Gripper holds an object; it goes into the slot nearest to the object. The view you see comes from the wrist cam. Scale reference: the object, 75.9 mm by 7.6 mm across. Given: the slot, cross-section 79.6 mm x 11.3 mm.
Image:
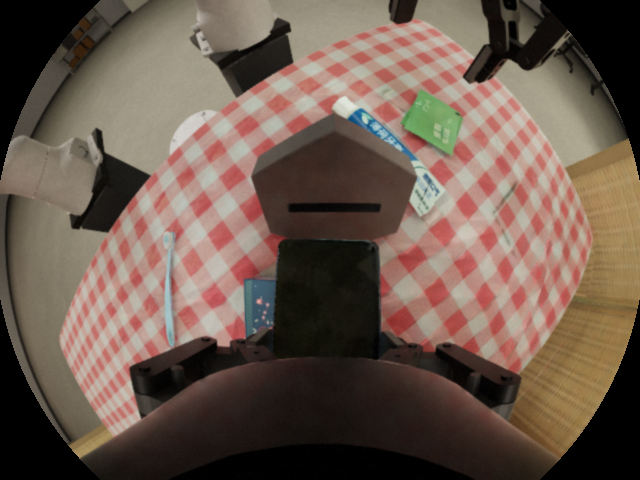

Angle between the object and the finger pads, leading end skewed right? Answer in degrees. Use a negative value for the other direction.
0

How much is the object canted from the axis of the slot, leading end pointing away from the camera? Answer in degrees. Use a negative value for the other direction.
-12

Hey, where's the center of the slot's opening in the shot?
(334, 207)

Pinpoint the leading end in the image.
(328, 240)

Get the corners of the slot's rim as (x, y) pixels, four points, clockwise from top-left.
(286, 203), (381, 203), (379, 212), (288, 212)

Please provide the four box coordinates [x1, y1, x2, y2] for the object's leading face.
[283, 237, 373, 242]

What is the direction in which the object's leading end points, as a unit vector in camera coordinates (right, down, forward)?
[0.03, -0.93, 0.37]

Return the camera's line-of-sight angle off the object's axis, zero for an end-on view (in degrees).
68

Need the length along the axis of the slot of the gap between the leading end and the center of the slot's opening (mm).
32.8

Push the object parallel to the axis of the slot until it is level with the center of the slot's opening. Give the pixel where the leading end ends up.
(328, 207)
